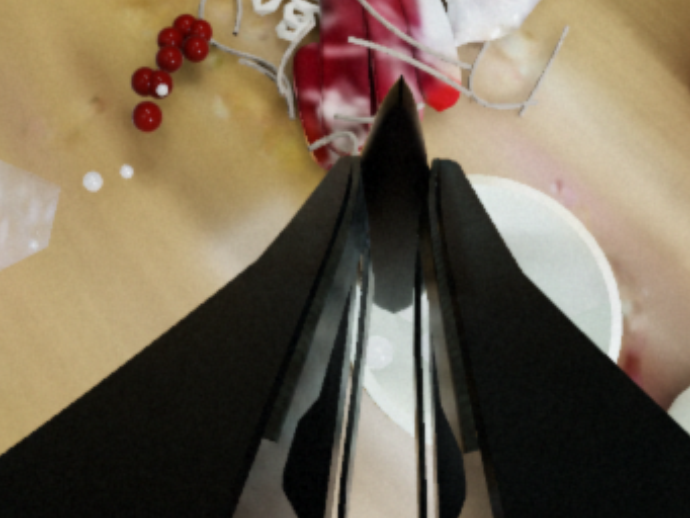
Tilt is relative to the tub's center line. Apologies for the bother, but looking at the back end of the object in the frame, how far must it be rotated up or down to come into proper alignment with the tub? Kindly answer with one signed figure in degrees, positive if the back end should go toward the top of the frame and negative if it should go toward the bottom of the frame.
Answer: -8°
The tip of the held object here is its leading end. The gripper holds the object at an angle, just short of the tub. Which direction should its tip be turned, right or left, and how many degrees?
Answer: Left, 13 degrees
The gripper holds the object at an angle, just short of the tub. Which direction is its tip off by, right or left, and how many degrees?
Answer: Right, 13 degrees
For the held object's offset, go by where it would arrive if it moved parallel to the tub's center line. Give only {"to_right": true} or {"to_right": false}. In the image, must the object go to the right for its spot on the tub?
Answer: {"to_right": true}
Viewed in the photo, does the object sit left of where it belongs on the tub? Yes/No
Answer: Yes
